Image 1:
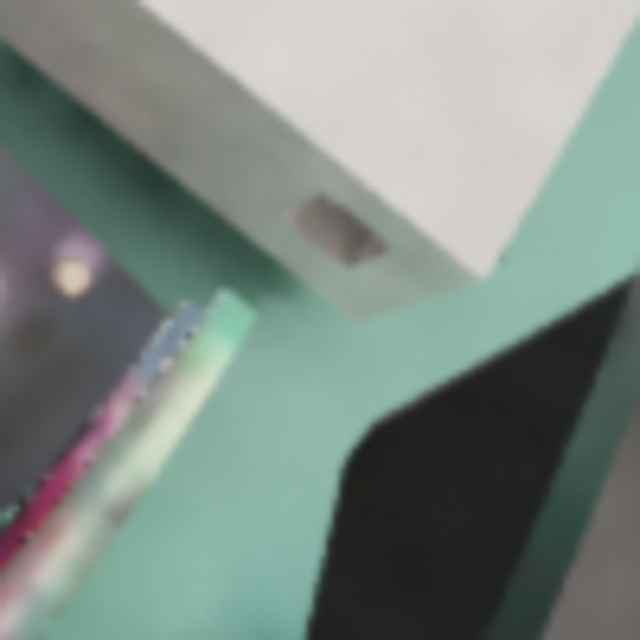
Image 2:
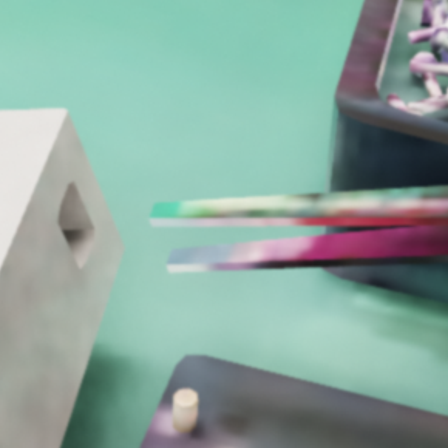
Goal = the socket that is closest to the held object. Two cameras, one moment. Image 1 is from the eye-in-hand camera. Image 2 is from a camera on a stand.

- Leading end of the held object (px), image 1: (219, 307)
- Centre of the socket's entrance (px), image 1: (336, 232)
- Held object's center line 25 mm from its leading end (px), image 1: (38, 564)
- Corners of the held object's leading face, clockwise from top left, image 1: (182, 299), (227, 288), (258, 314), (212, 324)
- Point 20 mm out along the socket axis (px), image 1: (204, 425)
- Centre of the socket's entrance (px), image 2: (76, 225)
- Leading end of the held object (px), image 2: (161, 238)
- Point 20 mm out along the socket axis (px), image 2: (235, 220)
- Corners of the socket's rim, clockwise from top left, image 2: (71, 176), (96, 233), (82, 274), (55, 217)
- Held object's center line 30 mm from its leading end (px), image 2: (408, 224)
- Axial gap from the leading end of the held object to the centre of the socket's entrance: 12.1 mm
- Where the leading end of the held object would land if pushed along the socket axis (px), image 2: (61, 241)
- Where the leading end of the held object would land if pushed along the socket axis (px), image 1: (300, 190)
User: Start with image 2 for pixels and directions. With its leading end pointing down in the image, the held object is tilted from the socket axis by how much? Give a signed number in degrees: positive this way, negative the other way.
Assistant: 1
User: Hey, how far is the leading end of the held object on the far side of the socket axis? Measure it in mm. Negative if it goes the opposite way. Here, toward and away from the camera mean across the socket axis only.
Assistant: -4.9
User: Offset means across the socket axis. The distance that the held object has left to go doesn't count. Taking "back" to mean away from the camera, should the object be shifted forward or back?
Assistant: back
